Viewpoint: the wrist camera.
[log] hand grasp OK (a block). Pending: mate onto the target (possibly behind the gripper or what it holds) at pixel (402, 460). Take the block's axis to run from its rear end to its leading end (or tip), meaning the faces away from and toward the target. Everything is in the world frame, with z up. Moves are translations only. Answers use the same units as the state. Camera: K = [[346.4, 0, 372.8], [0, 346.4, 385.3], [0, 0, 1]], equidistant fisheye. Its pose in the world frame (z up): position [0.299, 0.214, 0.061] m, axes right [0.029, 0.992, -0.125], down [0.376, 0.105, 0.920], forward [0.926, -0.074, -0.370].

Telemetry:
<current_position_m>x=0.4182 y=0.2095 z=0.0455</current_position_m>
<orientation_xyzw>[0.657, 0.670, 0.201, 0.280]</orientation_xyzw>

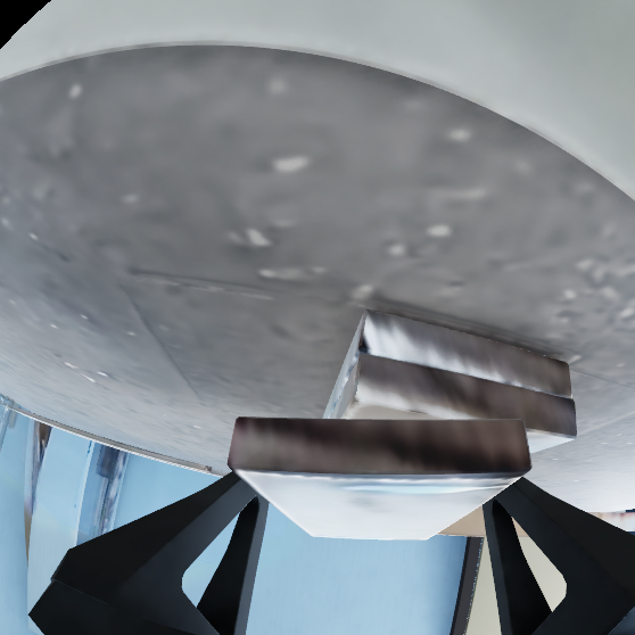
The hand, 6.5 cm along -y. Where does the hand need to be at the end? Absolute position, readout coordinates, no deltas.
x=0.4182 y=0.1445 z=0.0455
